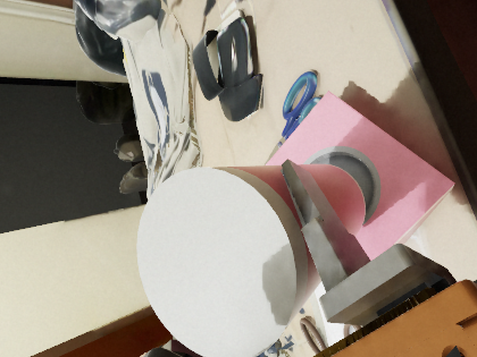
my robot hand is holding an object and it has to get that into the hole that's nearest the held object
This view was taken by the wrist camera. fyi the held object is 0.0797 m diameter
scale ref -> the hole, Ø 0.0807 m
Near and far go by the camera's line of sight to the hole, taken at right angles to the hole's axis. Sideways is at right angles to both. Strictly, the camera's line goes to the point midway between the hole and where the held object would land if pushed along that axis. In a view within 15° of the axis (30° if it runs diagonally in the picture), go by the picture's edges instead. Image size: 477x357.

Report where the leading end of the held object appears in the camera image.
(321, 206)

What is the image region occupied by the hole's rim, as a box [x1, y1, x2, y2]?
[298, 151, 373, 228]

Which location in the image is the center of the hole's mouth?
(334, 189)

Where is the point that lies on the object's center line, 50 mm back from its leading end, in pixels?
(302, 216)

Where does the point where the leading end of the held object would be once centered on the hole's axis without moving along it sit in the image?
(324, 183)

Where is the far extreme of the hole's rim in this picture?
(301, 175)

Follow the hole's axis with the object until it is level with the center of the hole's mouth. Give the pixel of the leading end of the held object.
(331, 209)

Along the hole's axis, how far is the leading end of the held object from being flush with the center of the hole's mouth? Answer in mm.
Can't tell exactly at this size: about 10 to 40 mm. A closer look would settle it.

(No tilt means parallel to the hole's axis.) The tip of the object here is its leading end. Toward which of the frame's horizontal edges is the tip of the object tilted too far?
Toward the top edge

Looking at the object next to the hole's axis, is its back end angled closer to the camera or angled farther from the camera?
Closer

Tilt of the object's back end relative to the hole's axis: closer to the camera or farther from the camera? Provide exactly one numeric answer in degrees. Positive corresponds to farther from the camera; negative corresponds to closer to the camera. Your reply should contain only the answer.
-7.3

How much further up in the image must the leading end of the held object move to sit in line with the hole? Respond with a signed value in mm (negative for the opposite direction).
+20.8

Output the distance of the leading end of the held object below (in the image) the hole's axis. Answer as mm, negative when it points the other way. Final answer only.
+20.8

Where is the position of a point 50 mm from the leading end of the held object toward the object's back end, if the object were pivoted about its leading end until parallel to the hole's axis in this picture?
(300, 200)

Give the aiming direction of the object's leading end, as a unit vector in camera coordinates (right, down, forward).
[0.39, -0.07, 0.92]
